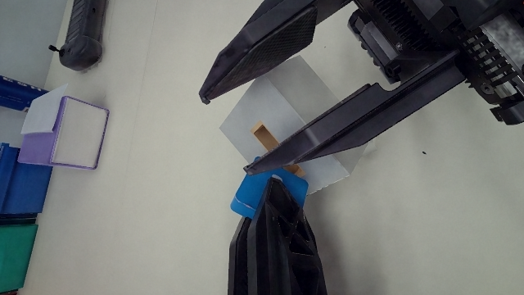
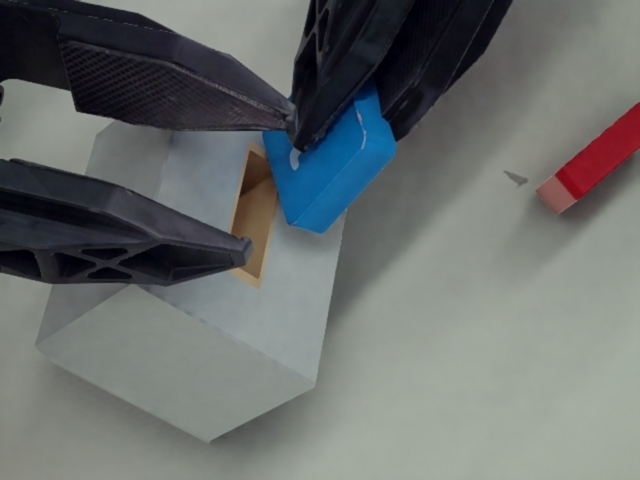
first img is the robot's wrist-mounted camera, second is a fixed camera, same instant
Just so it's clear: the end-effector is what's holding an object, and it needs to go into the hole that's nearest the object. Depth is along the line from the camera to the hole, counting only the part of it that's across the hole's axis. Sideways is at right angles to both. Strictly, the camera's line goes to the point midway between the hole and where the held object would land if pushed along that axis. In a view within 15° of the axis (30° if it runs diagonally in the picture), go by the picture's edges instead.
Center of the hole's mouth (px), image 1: [277, 151]
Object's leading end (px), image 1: [279, 173]
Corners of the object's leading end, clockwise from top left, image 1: [257, 154], [309, 181], [301, 191], [252, 165]
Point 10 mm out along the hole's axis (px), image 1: [267, 160]
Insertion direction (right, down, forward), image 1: [0.56, -0.46, 0.69]
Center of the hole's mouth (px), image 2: [254, 213]
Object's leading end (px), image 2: [289, 184]
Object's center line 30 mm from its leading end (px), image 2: [361, 101]
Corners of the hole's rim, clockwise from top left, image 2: [249, 149], [281, 169], [258, 279], [224, 259]
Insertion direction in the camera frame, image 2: [-0.63, 0.38, 0.68]
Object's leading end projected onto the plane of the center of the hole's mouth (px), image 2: [278, 190]
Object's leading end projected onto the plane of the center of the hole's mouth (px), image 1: [283, 169]
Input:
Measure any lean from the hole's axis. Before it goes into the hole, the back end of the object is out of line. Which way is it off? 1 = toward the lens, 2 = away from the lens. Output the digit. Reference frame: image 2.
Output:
2
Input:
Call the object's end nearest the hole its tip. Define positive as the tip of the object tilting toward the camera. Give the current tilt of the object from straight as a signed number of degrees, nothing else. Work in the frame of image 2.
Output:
9
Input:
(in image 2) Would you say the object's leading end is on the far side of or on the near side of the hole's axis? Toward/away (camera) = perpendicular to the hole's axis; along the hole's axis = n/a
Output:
Far side
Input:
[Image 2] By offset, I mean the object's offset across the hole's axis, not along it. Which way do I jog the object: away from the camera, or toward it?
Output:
toward
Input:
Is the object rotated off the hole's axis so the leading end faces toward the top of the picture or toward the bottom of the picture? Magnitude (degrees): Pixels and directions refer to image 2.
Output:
Down, 13 deg
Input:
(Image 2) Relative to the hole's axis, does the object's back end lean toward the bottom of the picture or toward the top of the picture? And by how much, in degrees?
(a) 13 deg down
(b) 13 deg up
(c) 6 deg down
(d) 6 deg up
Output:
b
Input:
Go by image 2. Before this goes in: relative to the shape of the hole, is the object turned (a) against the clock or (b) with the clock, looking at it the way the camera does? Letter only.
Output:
a
